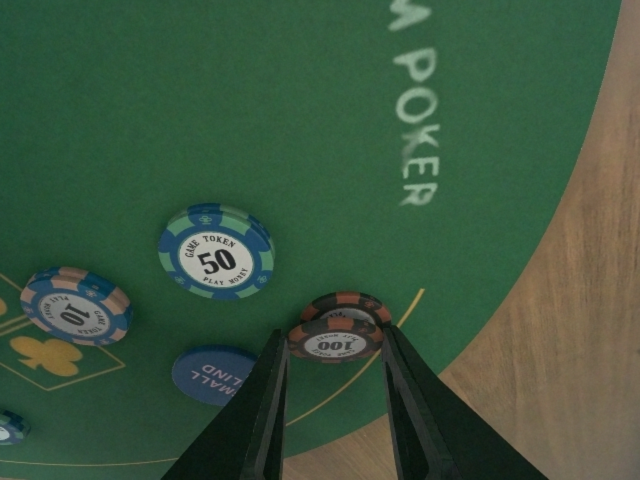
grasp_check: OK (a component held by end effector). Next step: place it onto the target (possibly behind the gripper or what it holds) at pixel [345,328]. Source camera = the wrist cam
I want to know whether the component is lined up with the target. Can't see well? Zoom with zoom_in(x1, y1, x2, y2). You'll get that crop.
zoom_in(220, 200, 460, 440)
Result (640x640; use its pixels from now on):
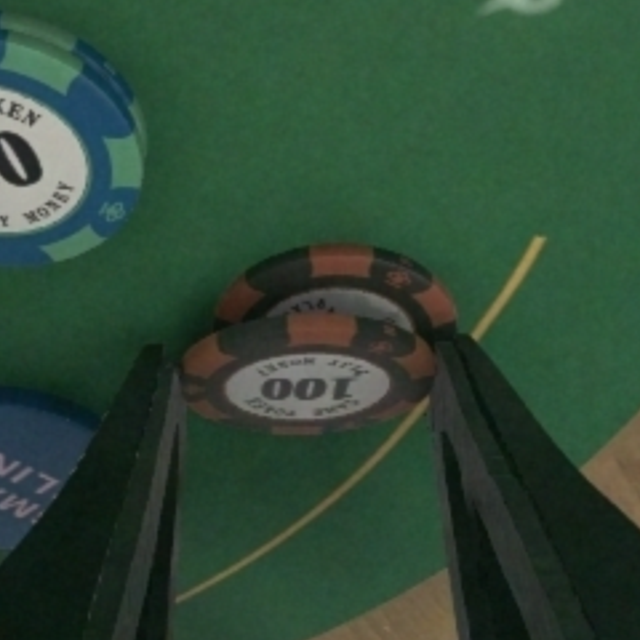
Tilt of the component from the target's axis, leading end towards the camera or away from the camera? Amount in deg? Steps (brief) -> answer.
If it were straight, the component would be seen about 53° from end-on
It's seen about 67° from end-on
Its back end leans 67 - 53 = 14° away from the camera, so its leading end points towards the camera
=> 14° towards
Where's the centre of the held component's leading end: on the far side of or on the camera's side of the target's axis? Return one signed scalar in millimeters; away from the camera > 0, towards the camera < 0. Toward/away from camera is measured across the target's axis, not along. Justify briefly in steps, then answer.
Leading end at (306, 369), target at (334, 343)
Gap along the axis ≈ 5.2 mm
Pushed straight on, it lands at (305, 342)
Its miss has a component of 2.0 px towards the camera
Scale that way ≈ 4.03 px/mm
Offset = 2.0 / 4.03 = 0.5 mm
=> -0.5
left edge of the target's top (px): (210, 348)
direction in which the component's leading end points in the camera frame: [-0.02, -0.77, 0.64]
